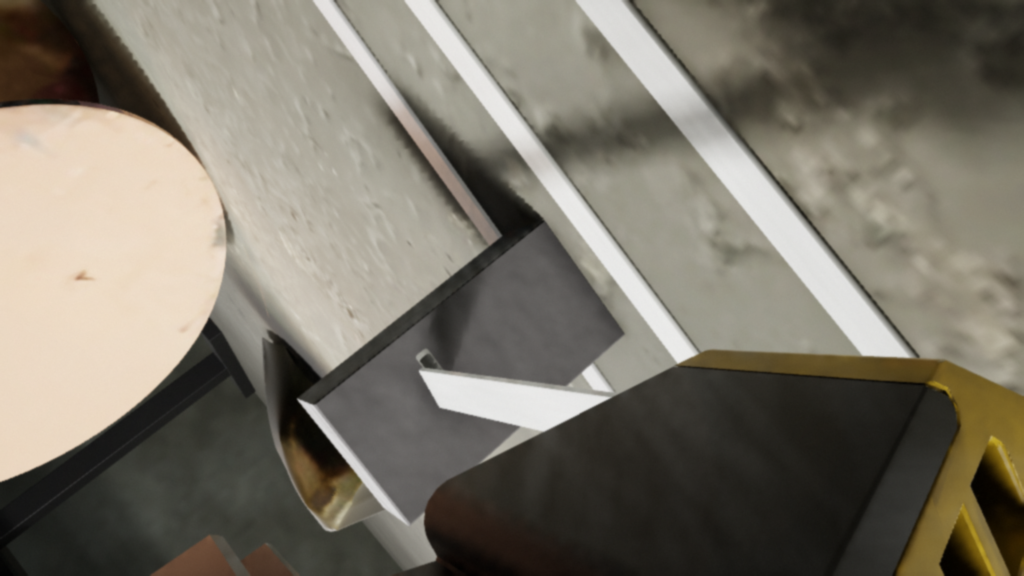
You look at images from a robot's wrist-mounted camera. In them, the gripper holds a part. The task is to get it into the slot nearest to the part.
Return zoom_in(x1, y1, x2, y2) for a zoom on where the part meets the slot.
zoom_in(370, 330, 480, 440)
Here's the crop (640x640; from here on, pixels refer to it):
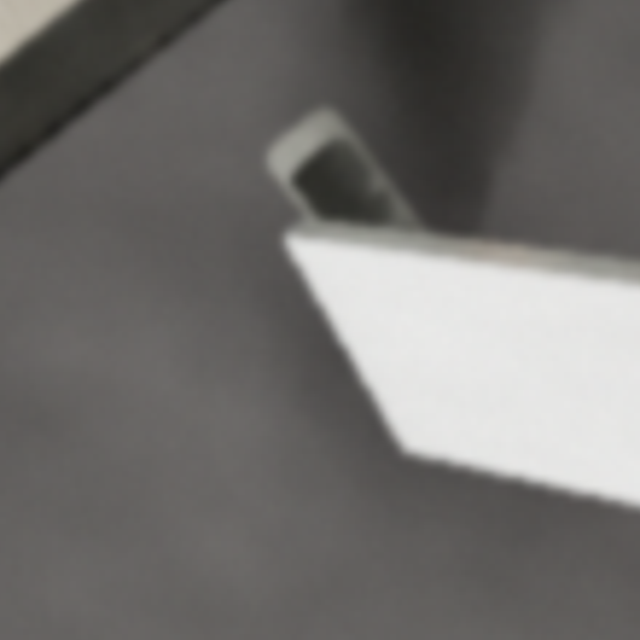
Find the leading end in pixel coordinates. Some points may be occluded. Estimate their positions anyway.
(358, 335)
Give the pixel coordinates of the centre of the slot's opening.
(401, 268)
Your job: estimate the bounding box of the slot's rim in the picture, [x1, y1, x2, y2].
[285, 130, 515, 406]
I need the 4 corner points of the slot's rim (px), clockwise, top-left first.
(285, 176), (341, 130), (515, 360), (460, 406)
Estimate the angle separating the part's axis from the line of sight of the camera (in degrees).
21°
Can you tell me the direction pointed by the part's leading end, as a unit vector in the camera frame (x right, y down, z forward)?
[-0.44, 0.03, 0.90]
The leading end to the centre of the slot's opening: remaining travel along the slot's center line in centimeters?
0.42 cm
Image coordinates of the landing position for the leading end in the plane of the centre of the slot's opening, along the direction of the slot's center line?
(337, 332)
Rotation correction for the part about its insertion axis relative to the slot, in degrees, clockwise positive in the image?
-7
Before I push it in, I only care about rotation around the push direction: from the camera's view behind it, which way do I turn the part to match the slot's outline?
Counterclockwise
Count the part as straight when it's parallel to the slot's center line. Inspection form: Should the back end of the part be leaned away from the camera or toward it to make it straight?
The back end should be leaned 5° toward the camera.
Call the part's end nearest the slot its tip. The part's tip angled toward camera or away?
toward
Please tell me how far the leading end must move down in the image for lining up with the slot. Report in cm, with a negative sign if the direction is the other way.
-0.39
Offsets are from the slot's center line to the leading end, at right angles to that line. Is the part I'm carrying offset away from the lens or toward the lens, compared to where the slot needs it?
It's offset toward the lens.
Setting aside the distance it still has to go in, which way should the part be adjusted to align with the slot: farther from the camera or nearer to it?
Farther
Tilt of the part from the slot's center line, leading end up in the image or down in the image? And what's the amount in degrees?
up, 1°
